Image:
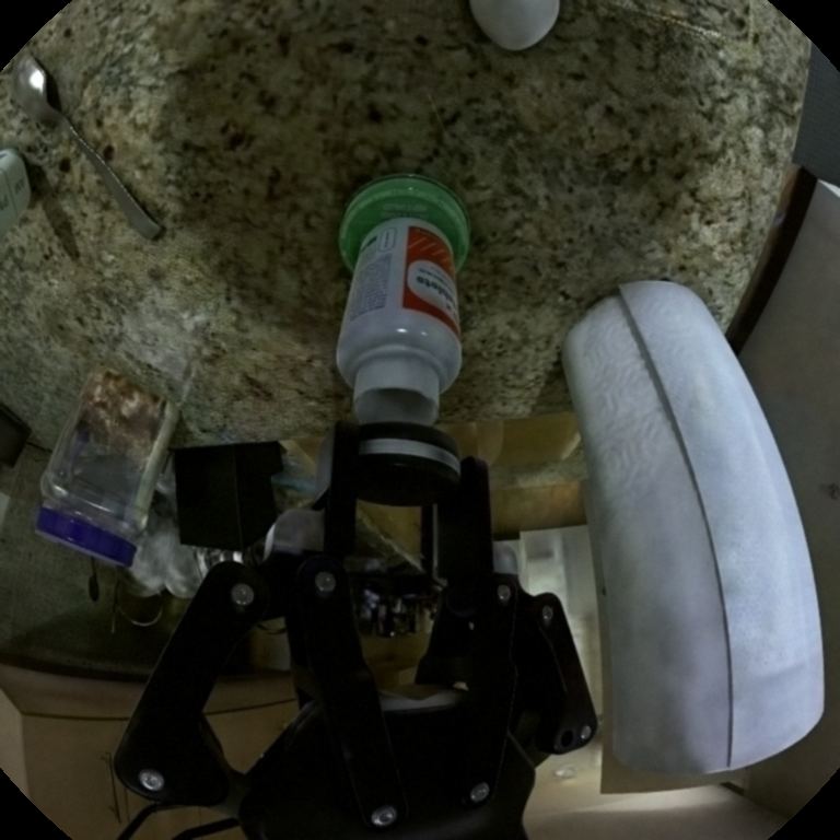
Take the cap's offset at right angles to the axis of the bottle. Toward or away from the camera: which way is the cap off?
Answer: Toward the camera
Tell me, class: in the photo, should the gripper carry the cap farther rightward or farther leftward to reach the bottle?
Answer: It should carry it farther leftward.
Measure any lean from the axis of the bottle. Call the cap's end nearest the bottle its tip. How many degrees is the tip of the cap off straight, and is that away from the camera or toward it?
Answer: 4°, toward the camera
